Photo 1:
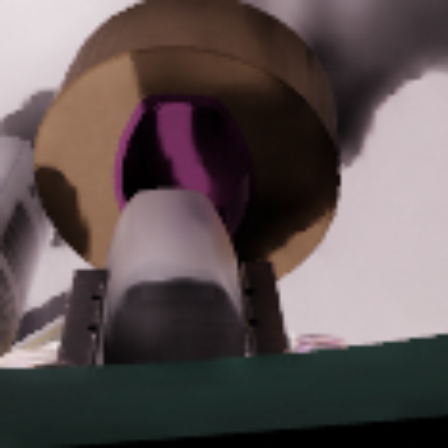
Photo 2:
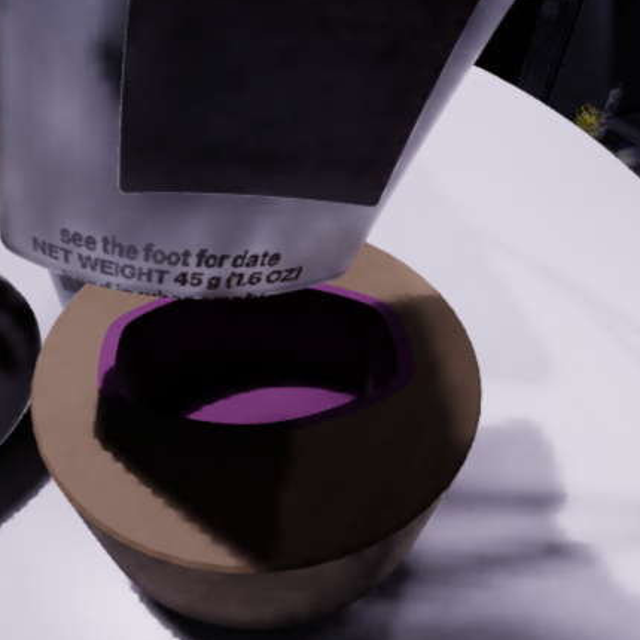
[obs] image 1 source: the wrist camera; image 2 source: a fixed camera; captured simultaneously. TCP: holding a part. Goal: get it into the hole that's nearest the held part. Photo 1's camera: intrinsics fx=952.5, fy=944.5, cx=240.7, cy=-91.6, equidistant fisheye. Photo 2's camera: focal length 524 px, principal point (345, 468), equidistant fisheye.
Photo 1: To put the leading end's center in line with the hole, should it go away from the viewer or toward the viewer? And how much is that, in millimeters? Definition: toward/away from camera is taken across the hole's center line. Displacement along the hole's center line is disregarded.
toward, 9.7 mm

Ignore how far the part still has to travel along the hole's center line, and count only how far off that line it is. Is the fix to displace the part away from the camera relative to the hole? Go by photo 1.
No

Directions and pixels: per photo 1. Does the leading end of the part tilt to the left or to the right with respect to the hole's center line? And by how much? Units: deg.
left, 6°

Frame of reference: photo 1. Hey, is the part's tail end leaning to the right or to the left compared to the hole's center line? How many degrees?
right, 6°

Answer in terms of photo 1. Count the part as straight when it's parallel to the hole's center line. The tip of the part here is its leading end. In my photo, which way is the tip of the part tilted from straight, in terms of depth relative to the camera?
Away from the camera

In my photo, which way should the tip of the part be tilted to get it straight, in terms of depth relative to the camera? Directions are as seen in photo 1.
Toward the camera
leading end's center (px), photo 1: (171, 280)
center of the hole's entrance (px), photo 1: (184, 185)
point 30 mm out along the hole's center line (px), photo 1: (170, 257)
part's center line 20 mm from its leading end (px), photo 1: (173, 320)
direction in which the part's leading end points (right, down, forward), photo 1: [-0.10, -0.06, 0.99]
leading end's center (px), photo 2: (181, 212)
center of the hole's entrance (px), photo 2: (255, 345)
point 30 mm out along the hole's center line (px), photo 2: (256, 186)
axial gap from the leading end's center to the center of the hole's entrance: 26.2 mm
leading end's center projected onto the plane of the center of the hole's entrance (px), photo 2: (197, 346)
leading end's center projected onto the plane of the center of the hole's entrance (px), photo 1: (183, 216)

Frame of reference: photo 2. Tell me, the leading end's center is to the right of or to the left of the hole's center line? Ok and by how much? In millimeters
left, 9.7 mm

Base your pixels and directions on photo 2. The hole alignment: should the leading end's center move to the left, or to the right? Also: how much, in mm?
right, 9.7 mm
